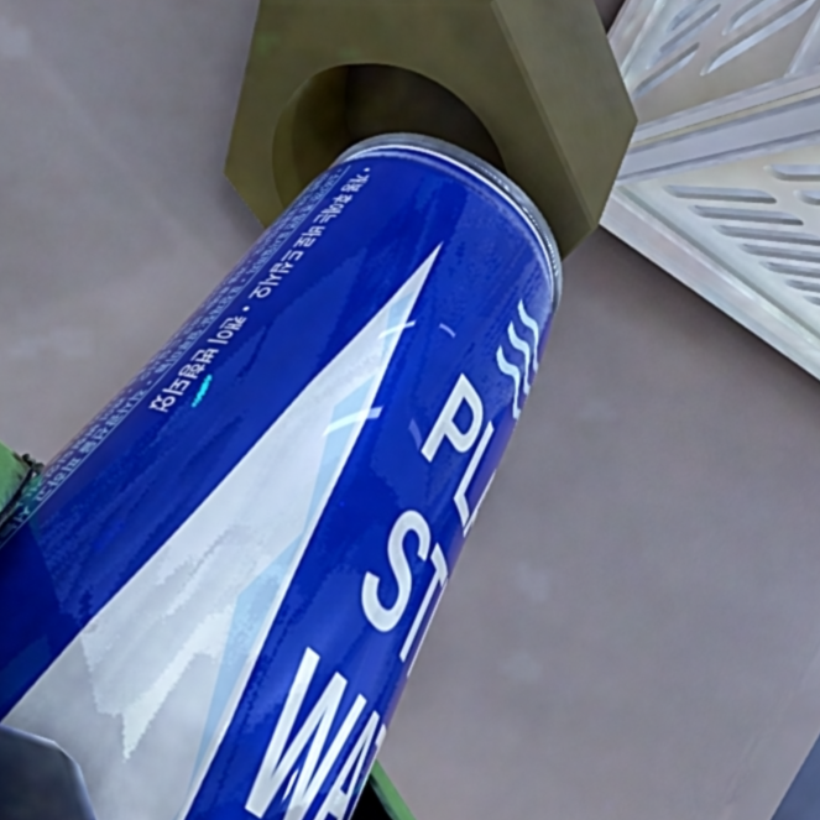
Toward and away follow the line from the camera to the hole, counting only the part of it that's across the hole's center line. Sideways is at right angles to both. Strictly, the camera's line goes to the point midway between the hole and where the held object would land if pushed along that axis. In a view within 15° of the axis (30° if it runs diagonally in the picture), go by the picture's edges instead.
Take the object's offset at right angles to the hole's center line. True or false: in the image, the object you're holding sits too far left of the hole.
False
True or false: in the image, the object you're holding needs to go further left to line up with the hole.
True
